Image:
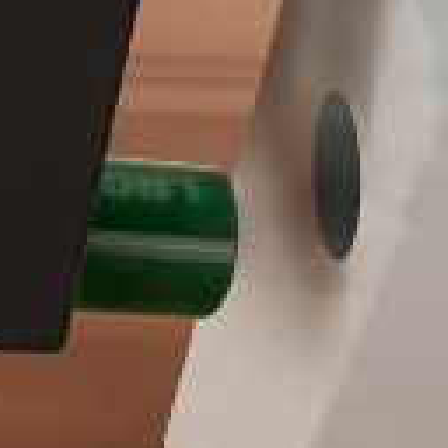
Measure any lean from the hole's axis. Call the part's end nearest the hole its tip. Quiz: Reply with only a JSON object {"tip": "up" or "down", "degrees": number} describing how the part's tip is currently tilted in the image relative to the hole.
{"tip": "down", "degrees": 6}
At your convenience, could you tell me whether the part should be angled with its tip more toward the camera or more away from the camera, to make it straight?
Toward
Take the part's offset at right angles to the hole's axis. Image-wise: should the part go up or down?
Up
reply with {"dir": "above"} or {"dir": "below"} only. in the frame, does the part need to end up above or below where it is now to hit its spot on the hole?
{"dir": "above"}
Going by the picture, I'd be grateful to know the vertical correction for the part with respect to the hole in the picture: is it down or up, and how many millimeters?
Up, 4.3 mm
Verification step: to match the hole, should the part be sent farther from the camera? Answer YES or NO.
NO
